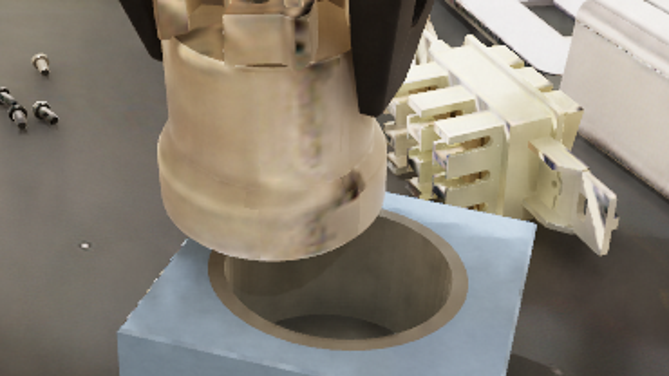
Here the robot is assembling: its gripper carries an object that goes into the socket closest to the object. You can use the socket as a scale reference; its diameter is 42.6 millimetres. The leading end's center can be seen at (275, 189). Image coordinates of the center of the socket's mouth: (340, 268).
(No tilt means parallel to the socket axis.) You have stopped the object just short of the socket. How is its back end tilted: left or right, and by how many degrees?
Left, 3°
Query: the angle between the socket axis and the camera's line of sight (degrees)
56°
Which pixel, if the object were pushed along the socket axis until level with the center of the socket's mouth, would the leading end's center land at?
(273, 236)
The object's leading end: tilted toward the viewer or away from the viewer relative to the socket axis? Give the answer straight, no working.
away
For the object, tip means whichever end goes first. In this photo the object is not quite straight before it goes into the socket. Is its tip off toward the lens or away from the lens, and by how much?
Away from the lens, 8°
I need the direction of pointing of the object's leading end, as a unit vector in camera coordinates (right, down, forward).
[-0.09, 0.70, 0.71]
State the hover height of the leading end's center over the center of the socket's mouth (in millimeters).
10.1 mm
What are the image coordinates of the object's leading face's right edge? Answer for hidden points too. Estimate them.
(386, 194)
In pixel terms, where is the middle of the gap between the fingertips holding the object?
(278, 73)
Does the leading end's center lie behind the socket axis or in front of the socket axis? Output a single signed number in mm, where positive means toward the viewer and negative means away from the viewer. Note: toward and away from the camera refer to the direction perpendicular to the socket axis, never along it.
-9.3
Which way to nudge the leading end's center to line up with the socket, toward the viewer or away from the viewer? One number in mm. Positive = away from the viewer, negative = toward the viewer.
-9.3
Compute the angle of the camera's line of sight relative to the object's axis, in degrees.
52°
